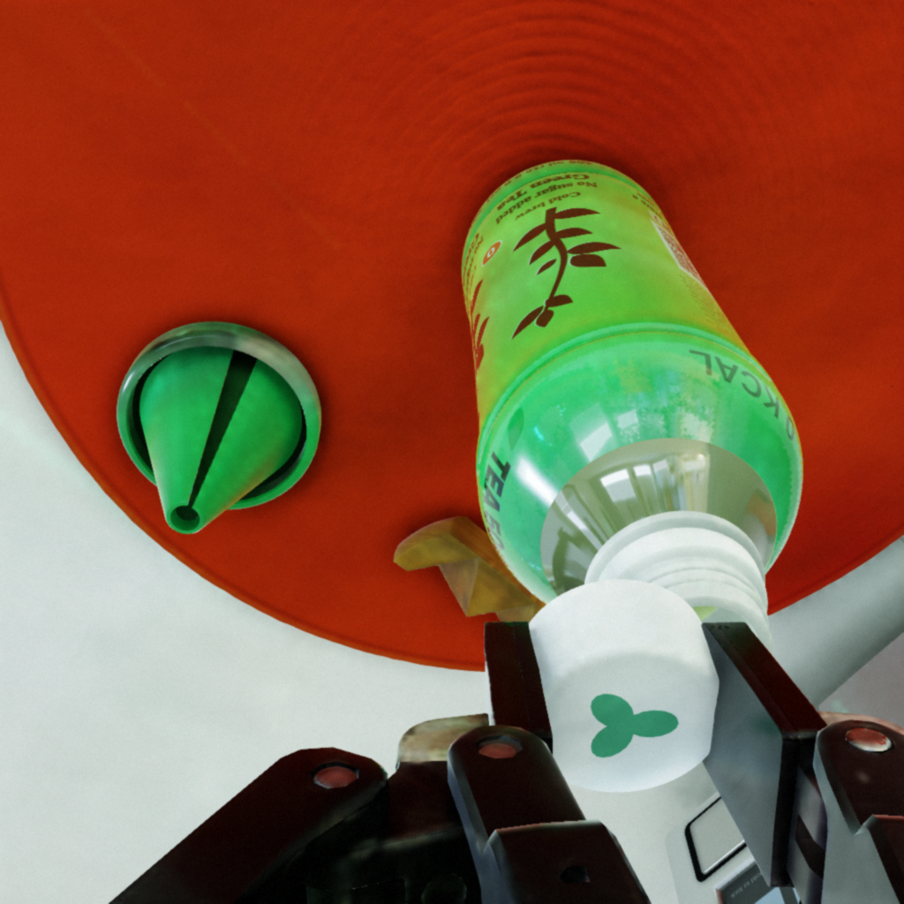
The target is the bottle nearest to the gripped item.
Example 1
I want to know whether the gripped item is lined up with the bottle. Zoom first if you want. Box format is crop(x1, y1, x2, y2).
crop(330, 370, 850, 890)
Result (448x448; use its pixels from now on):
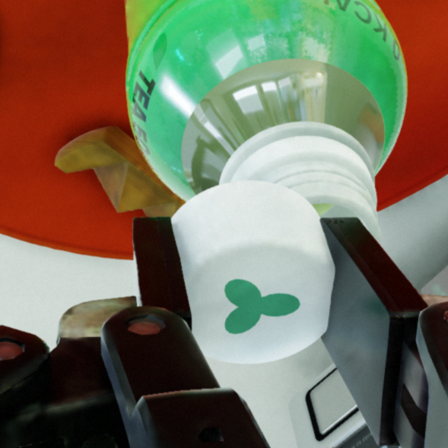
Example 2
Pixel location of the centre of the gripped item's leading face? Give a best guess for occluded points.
(241, 242)
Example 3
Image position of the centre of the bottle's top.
(315, 247)
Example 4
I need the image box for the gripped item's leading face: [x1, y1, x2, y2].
[160, 177, 323, 302]
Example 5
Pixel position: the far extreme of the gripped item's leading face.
(259, 299)
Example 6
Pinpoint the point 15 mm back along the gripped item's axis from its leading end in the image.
(254, 300)
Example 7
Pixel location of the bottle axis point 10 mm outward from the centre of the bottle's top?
(327, 283)
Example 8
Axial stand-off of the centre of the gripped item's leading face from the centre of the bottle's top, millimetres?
4 mm
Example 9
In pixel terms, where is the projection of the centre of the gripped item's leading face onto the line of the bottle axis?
(320, 260)
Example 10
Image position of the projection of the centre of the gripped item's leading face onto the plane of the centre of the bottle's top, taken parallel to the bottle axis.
(239, 230)
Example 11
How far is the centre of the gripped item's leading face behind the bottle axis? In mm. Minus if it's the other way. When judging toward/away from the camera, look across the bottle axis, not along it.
-9
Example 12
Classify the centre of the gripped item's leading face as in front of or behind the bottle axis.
In front
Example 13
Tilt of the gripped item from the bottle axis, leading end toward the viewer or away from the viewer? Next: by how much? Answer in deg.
Toward, 1°
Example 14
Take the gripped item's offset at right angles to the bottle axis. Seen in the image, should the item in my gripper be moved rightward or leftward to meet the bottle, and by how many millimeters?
Rightward, 13 mm
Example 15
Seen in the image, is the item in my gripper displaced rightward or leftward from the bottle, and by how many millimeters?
Leftward, 13 mm
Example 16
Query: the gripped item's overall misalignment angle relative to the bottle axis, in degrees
1°
